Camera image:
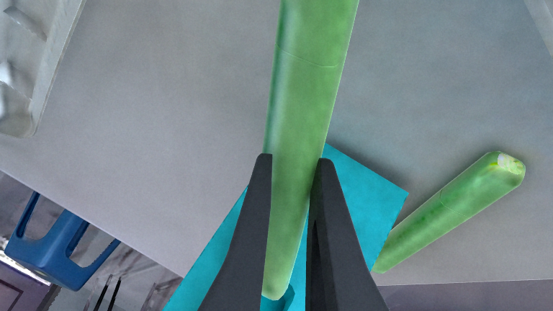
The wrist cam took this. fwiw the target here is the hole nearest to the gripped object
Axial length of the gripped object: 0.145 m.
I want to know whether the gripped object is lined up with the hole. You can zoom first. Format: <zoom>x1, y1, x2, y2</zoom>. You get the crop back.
<zoom>200, 151, 360, 311</zoom>
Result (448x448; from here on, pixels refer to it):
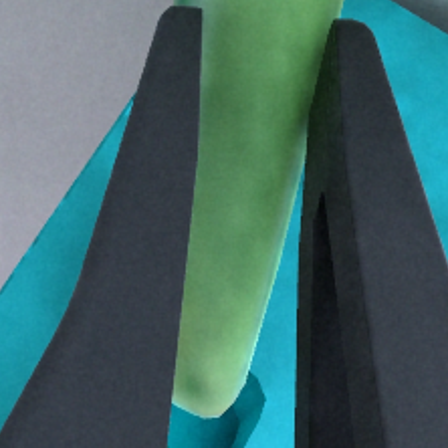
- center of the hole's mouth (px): (191, 395)
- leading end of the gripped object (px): (189, 382)
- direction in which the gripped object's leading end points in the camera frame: [-0.10, 0.67, 0.74]
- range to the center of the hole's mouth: 20.3 cm
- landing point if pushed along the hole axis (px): (180, 394)
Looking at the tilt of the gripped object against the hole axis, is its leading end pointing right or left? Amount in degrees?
right, 4 deg
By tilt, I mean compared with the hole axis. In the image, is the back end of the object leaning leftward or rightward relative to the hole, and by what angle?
Leftward, 4°
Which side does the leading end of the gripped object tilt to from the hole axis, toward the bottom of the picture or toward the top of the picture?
down
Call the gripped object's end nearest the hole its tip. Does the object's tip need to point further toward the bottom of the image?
No
